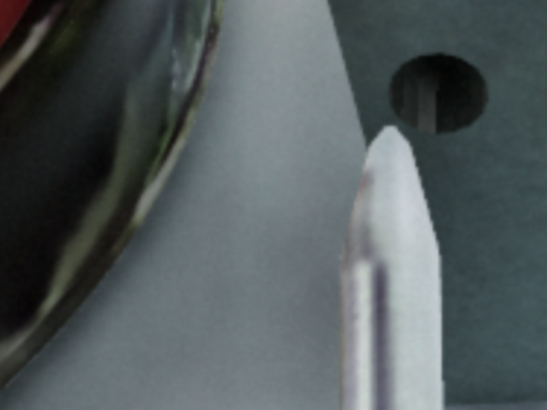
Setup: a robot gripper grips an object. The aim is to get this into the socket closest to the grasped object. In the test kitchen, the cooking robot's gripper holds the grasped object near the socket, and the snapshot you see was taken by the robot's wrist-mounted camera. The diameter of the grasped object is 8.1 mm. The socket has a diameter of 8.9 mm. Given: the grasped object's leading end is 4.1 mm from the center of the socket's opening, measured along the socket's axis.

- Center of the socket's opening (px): x=437, y=95
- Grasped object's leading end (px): x=390, y=129
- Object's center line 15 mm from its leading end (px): x=390, y=270
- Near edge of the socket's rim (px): x=441, y=53
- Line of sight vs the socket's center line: 43.5°
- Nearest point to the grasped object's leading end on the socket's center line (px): x=436, y=130
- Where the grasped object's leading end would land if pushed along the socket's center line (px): x=392, y=94

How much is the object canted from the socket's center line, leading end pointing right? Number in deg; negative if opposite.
-3.1

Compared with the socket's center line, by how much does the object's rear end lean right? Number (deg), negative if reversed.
3.1

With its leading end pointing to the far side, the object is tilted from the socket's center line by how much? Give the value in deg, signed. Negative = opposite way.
-0.5

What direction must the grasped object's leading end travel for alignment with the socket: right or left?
Right

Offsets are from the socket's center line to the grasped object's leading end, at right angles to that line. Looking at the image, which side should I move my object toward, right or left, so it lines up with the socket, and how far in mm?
Right, 4 mm
